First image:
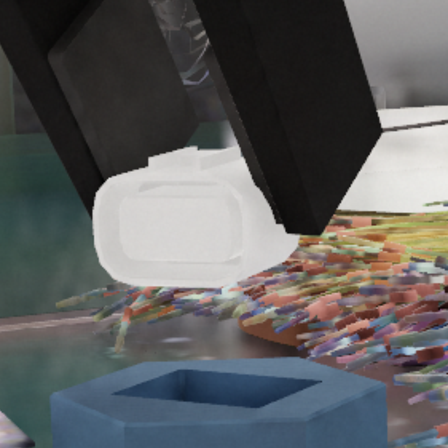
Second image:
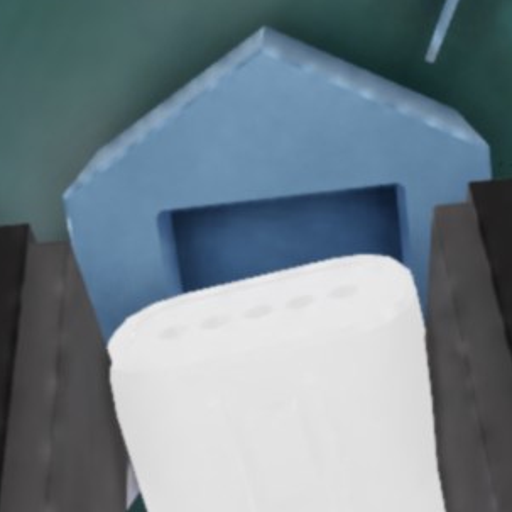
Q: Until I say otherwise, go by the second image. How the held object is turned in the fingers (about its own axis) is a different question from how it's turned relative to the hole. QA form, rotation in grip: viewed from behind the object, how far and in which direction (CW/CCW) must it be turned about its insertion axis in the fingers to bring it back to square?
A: 8.3° CW
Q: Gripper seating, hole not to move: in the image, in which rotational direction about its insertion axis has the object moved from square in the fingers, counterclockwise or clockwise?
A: Counterclockwise
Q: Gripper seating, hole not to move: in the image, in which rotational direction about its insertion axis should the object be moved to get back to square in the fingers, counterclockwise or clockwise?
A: Clockwise
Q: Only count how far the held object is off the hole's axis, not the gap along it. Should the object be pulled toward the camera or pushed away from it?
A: pulled
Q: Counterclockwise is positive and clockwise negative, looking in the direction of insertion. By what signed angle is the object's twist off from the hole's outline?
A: +6.9°
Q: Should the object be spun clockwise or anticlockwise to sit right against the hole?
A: clockwise
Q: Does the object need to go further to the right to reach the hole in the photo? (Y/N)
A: Y
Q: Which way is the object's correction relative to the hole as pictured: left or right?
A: Right
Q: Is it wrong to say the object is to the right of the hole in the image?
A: Yes
